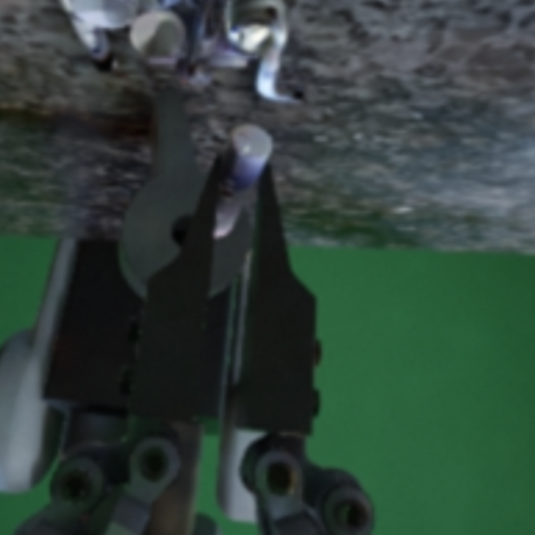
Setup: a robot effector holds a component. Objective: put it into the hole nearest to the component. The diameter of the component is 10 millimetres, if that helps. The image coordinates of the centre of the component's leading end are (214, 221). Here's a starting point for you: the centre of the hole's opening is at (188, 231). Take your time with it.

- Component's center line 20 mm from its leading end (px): (228, 190)
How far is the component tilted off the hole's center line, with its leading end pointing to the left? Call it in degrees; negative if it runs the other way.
1
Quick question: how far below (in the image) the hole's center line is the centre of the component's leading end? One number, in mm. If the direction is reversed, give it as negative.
5.8
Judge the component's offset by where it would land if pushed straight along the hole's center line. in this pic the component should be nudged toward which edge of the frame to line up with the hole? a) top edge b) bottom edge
a
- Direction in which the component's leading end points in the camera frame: [-0.20, 0.49, 0.85]
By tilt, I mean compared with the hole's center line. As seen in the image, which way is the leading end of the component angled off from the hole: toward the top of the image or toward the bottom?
bottom
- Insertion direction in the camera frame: [-0.19, 0.31, 0.93]
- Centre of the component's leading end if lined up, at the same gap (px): (206, 201)
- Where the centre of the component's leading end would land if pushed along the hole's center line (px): (194, 247)
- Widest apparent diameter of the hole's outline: 34 px
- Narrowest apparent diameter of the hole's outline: 33 px
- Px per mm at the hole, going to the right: 2.8
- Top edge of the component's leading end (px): (213, 206)
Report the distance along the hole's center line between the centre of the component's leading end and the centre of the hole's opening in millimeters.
Unclear from nearly end-on: roughly 38 to 60 mm. A look from the side would settle it.
